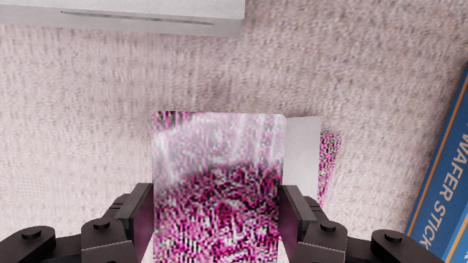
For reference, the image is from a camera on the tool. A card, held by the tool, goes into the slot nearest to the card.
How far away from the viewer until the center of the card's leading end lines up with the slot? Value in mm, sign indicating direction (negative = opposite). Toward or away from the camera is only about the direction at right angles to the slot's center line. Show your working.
Leading end at [219, 112], slot at [139, 18]
Gap along the axis ≈ 35.0 mm
Pushed straight in, it lands at [223, 29]
Its miss has a component of 2.6 px away from the viewer
Scale that way ≈ 0.8 px/mm
Offset = 2.6 / 0.8 = 3.2 mm
Answer: -3.2
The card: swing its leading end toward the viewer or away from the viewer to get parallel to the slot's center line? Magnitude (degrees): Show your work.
If it were straight, the card would be seen about 86° from end-on
It's seen about 98° from end-on
Its rear end leans 98 - 86 = 12° away from the viewer, so its leading end points toward the viewer
Answer: away, 12°
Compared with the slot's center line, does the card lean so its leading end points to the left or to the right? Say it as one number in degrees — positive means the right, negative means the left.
-3
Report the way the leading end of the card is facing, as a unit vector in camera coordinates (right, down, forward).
[0.03, -0.98, -0.20]
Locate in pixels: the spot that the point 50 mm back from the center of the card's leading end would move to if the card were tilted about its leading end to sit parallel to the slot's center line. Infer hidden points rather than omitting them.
[213, 231]
